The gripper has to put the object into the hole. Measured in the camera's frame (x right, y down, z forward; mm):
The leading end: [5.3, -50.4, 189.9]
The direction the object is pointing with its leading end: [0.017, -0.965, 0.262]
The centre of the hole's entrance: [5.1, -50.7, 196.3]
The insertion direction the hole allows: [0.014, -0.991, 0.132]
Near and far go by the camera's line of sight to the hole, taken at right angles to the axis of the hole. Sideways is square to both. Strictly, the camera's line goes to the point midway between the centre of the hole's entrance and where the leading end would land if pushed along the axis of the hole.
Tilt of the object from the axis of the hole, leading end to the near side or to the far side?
Far side
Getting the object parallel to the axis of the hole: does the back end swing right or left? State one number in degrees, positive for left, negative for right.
0
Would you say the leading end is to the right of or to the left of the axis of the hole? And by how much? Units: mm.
Right, 0.4 mm
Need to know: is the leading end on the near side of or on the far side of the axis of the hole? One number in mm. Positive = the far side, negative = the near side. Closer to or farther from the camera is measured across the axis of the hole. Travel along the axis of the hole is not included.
-6.3
